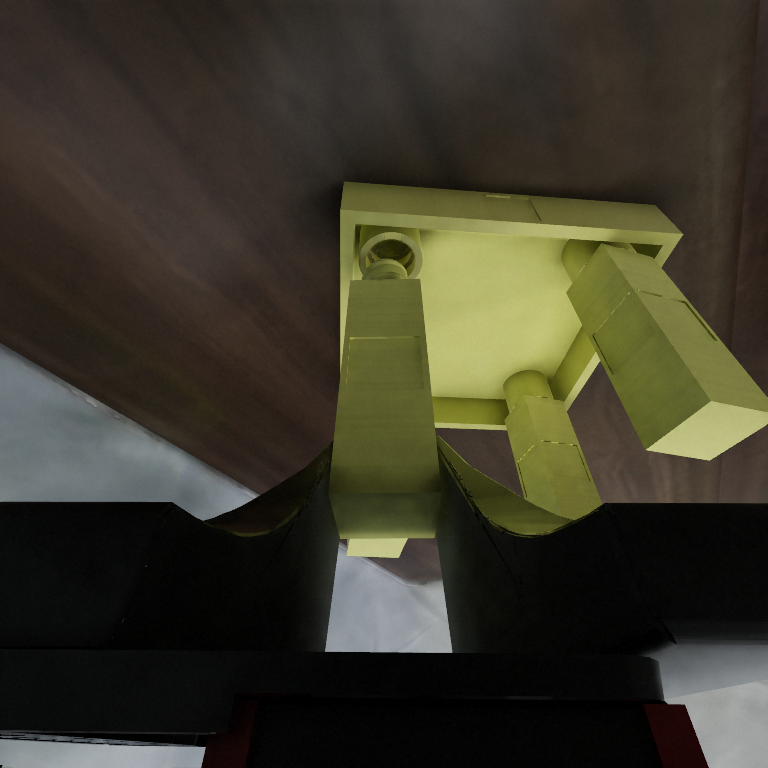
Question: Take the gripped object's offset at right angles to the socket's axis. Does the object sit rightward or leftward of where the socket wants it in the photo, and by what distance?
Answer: Leftward, 2 mm

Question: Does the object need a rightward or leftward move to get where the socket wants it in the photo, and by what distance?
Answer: Rightward, 2 mm

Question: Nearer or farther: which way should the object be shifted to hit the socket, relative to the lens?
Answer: Nearer

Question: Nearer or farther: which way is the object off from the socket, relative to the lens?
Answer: Farther
